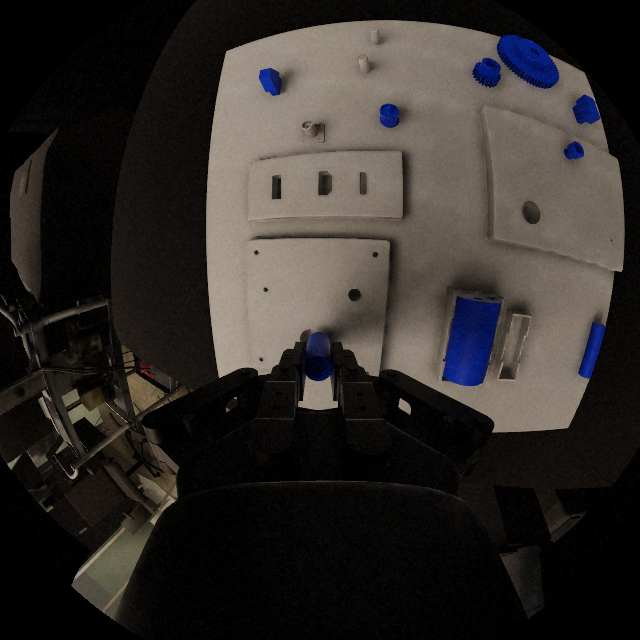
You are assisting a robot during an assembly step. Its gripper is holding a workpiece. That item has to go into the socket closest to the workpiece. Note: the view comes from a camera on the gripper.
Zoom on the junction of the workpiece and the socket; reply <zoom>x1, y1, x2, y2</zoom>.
<zoom>280, 290, 380, 390</zoom>
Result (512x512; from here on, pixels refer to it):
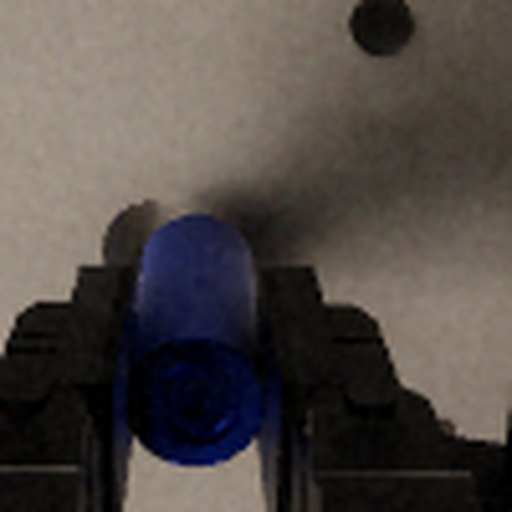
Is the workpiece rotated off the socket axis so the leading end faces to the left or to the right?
Left
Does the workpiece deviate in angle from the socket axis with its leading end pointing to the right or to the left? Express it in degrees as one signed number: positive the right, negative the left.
-15
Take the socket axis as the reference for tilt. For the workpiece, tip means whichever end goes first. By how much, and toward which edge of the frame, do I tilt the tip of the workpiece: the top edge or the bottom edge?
2° toward the top edge
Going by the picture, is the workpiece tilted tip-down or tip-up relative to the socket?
tip-down
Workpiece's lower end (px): (197, 265)
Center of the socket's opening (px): (156, 256)
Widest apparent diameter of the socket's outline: 113 px
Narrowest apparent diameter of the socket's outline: 101 px
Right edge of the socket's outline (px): (212, 261)
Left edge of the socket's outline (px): (102, 250)
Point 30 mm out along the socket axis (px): (89, 333)
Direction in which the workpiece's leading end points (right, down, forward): [0.00, -0.24, 0.97]
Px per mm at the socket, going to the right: 6.3
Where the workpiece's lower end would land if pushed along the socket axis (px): (202, 259)
